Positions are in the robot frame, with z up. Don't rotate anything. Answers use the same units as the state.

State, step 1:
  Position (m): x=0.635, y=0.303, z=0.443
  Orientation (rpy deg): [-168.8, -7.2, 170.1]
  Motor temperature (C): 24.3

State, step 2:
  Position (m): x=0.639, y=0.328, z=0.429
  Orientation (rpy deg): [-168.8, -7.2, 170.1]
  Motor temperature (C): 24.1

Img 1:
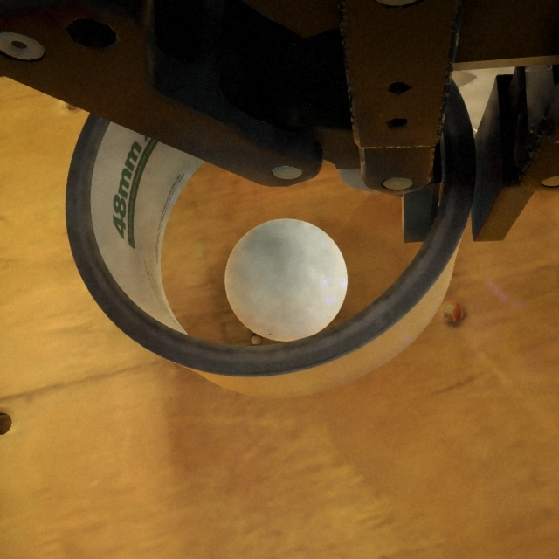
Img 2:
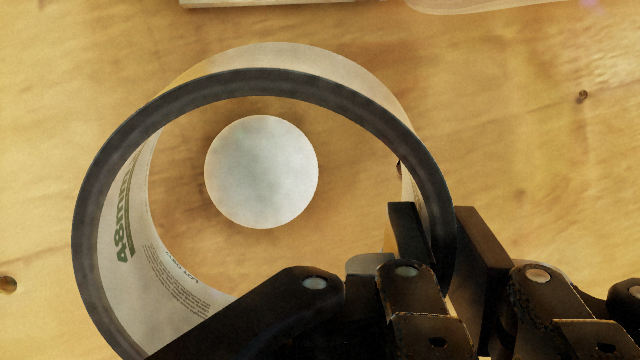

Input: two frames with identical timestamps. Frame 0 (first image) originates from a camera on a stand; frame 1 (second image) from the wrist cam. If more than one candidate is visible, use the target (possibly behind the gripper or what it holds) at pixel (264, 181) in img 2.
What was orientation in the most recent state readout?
[-168.8, -7.2, 170.1]
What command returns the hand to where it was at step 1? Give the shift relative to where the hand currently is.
x=-0.004, y=-0.025, z=0.014
